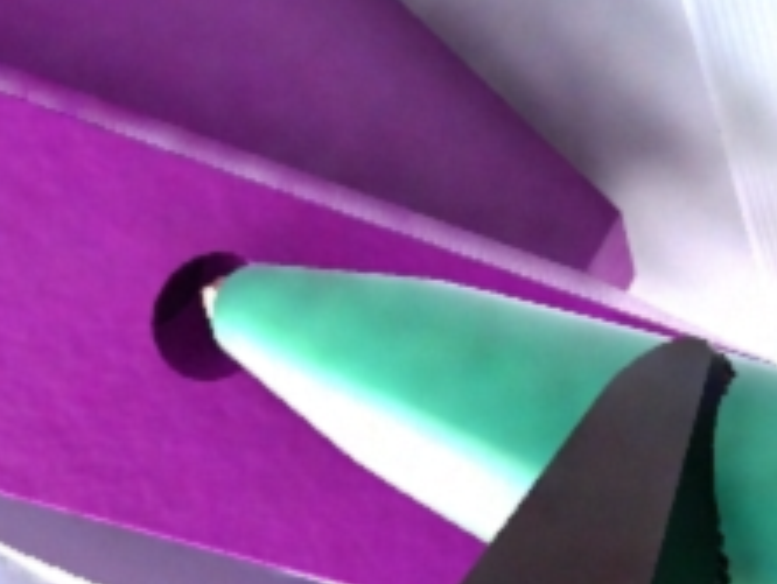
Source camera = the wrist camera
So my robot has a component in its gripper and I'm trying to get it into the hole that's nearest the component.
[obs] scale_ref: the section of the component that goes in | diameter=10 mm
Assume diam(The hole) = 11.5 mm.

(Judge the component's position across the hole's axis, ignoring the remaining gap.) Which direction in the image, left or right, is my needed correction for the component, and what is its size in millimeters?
Right, 1.4 mm

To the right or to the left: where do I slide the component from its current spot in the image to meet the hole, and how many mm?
To the right, 1.4 mm

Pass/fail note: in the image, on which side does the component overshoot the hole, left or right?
Left

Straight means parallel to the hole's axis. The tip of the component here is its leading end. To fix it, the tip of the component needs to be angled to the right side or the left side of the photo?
It needs to be angled to the right side.

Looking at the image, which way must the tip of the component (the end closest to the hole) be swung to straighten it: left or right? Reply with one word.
right

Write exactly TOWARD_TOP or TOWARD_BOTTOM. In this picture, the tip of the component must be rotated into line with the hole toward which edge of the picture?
TOWARD_TOP

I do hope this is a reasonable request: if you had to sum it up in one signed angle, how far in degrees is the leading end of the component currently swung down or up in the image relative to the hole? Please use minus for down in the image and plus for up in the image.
-4.0°

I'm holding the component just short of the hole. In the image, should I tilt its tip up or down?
Up

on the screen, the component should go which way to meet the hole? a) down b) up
a

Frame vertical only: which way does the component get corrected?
Toward the bottom
